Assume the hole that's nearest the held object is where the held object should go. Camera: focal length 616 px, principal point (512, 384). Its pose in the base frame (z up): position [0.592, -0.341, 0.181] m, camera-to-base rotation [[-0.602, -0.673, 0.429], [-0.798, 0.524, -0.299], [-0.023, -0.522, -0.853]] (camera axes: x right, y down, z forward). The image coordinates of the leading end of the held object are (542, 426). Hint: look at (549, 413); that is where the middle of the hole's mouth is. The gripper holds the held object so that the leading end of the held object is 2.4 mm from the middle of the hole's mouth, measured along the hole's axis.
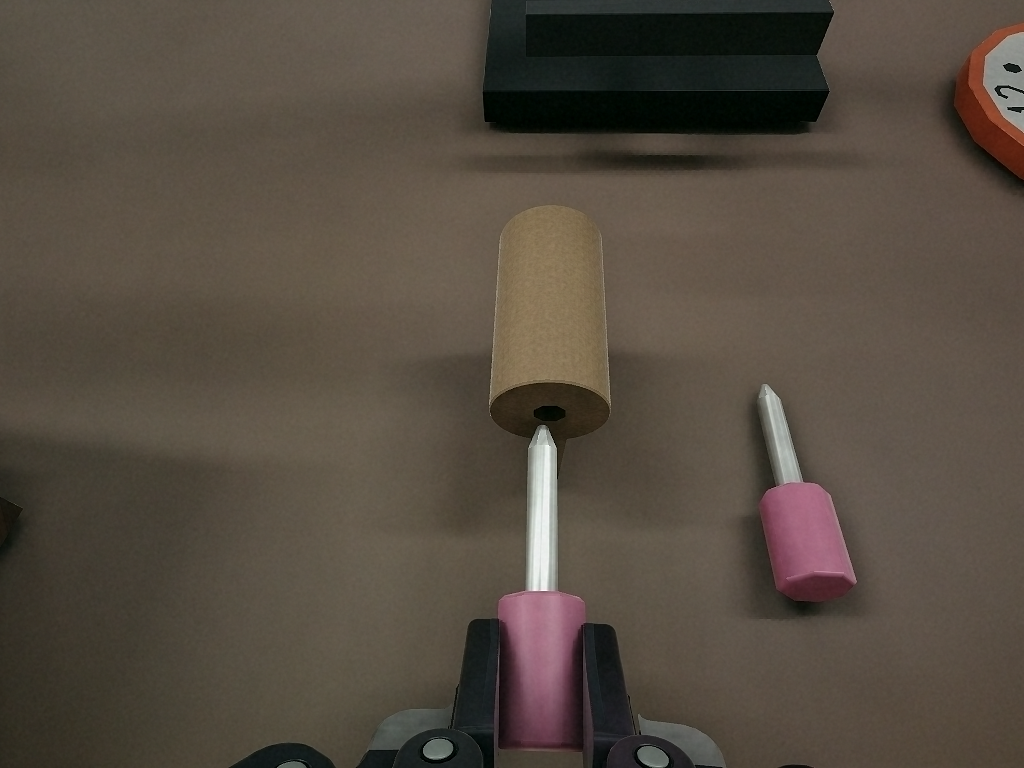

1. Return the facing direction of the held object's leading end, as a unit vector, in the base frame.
[0.78, -0.63, -0.01]
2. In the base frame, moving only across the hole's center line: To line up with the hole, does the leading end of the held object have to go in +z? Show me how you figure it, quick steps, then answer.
Move right ≈ 1.7 mm, along [-0.63, -0.78, 0.02]
Move away from the camera ≈ -2.2 mm, along [-0.01, -0.02, -1.00]
z: 1.7 × 0.02 + -2.2 × -1.0 = 2.2 mm
So: Yes
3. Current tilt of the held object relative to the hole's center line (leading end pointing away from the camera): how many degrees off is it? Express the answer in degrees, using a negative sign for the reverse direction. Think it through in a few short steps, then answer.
If it were straight, the held object would be seen about 62° from end-on
It's seen about 62° from end-on
Its rear end leans 62 - 62 = 0°
So: 0
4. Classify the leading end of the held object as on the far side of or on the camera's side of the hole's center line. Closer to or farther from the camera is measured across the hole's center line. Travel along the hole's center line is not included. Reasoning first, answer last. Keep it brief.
Leading end at (542, 426), hole at (549, 413)
Gap along the axis ≈ 2.4 mm
Pushed straight in, it lands at (542, 417)
Its miss has a component of 4.2 px away from the camera
Scale that way ≈ 1.9 px/mm
Offset = 4.2 / 1.9 = 2.2 mm
So: Far side
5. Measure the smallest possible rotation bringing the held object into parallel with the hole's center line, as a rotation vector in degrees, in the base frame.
[0, 0, 0]
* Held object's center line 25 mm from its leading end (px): (542, 522)
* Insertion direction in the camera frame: [0.04, -0.85, 0.52]
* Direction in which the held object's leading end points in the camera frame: [0.03, -0.85, 0.53]
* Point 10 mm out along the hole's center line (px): (549, 449)
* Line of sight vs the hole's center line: 61 degrees
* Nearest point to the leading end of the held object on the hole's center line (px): (549, 422)
